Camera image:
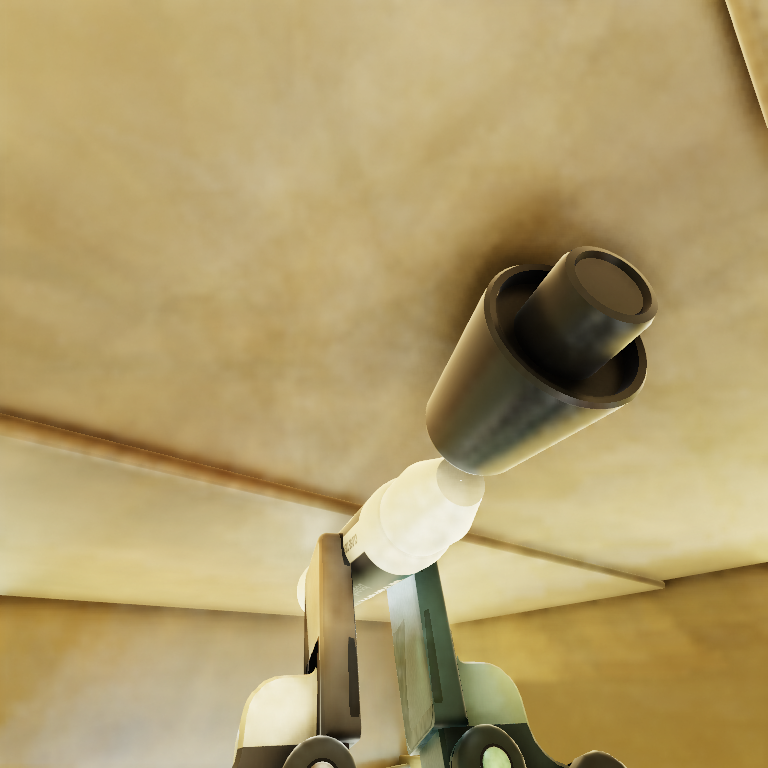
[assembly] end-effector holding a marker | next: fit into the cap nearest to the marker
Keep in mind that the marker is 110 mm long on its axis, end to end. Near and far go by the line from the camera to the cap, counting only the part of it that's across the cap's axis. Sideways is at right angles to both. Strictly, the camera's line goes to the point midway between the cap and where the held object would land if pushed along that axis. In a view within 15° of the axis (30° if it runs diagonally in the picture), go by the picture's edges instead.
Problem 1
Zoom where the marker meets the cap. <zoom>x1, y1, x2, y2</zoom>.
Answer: <zoom>310, 290, 630, 610</zoom>
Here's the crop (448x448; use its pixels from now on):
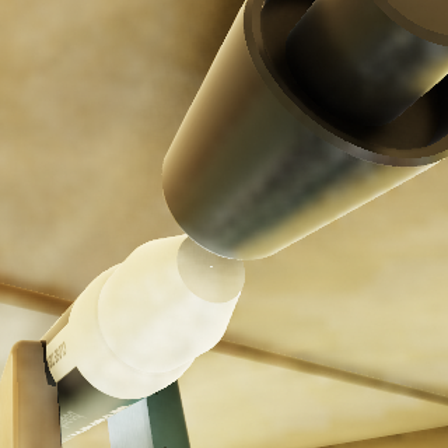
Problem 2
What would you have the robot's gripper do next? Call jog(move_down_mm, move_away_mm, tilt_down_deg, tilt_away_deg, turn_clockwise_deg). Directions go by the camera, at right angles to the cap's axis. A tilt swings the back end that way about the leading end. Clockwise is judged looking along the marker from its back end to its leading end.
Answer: jog(-4.3, 4.1, 1, 1, 0)
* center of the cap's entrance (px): (229, 191)
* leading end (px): (211, 266)
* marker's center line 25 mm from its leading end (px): (133, 328)
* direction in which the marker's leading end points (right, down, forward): [0.29, -0.52, -0.80]
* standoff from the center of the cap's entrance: 6.2 mm
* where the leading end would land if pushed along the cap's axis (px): (236, 244)
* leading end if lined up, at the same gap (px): (206, 215)
